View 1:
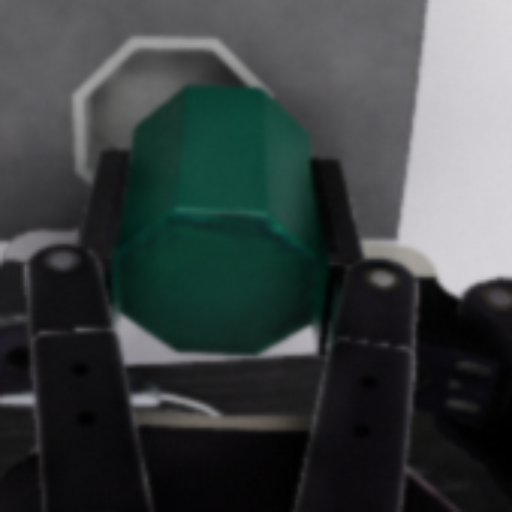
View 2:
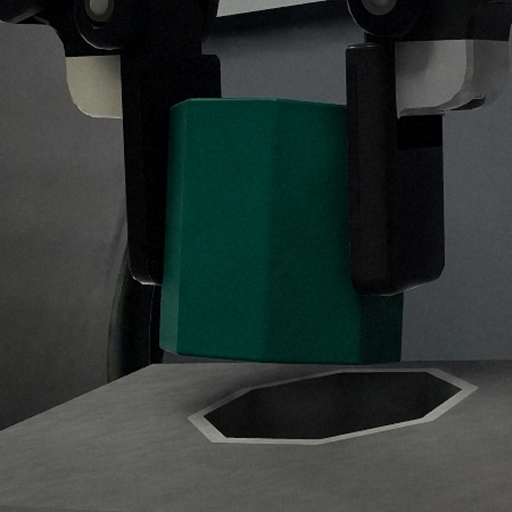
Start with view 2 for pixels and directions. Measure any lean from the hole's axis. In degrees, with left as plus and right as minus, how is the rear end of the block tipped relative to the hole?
-10.5°
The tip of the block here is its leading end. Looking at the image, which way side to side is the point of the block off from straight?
Left
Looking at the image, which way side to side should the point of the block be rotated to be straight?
Right
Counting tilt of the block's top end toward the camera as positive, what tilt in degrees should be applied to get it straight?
8.2°
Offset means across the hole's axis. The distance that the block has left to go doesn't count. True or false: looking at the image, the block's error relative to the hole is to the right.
False
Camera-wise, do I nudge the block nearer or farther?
nearer
